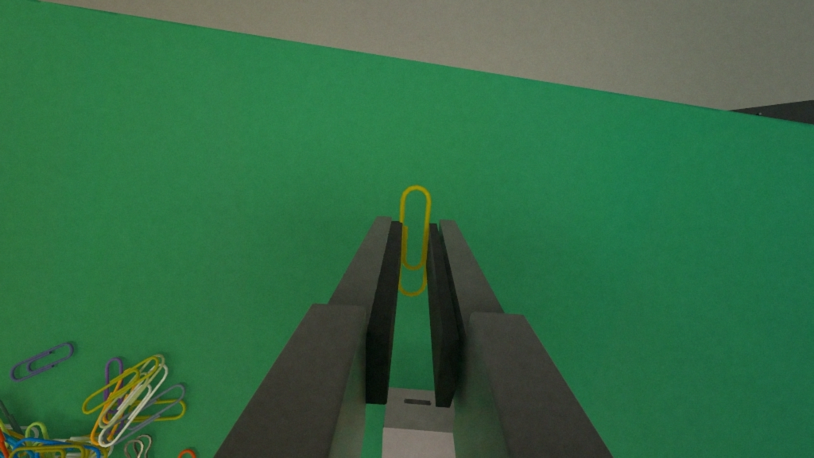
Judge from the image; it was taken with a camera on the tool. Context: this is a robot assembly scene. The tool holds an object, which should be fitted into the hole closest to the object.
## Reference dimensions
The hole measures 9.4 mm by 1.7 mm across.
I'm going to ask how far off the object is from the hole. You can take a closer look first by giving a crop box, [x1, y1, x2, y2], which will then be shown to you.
[260, 80, 600, 420]
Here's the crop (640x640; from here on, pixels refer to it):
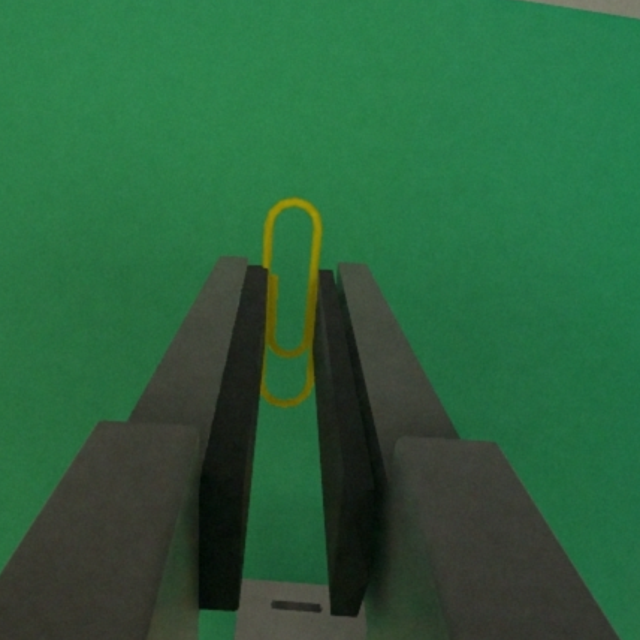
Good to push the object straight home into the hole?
Not yet. Roll the object 3° clockwise, as seen from its tail end. Move the object 4.9 mm right and 1.3 mm closer to the camera. Then guide it straight in.
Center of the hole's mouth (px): (296, 606)
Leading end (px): (283, 407)
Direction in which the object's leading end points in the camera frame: [-0.06, 0.93, 0.37]
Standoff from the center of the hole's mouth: 41.1 mm
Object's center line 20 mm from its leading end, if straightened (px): (292, 287)
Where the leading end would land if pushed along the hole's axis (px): (269, 596)
